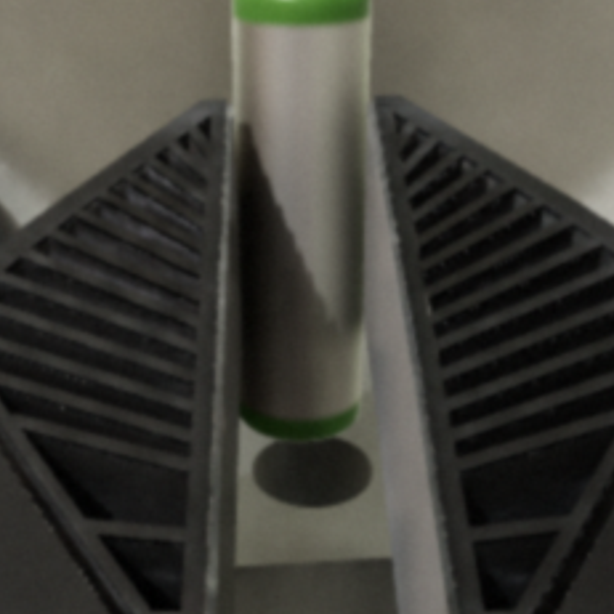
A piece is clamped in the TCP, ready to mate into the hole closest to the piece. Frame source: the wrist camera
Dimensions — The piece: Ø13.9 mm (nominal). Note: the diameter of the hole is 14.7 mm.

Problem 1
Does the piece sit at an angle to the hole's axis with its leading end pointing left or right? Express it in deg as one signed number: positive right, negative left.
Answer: -0.3

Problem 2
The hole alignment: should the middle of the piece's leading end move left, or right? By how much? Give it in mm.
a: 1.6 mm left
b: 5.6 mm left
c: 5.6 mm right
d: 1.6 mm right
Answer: d

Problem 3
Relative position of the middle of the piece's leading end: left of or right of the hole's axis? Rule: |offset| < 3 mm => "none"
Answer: none

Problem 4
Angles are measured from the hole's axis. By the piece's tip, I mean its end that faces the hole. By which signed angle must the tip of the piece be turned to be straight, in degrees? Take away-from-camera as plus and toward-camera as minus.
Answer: +6.1°

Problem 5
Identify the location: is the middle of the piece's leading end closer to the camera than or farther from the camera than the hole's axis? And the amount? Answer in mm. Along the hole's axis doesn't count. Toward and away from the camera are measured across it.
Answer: 4.7 mm closer

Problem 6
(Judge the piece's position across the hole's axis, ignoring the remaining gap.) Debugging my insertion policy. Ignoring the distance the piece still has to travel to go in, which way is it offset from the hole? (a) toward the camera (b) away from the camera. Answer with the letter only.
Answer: a
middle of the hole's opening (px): (312, 469)
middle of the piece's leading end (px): (298, 423)
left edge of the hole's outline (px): (251, 468)
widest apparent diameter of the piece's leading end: 115 px
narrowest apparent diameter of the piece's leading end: 56 px
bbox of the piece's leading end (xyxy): [241, 396, 356, 452]
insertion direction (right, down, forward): [0.02, 0.89, 0.46]
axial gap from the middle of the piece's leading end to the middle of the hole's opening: 10.1 mm
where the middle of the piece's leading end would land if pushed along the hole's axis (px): (298, 493)
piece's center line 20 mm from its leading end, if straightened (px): (298, 269)
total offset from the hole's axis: 5.0 mm
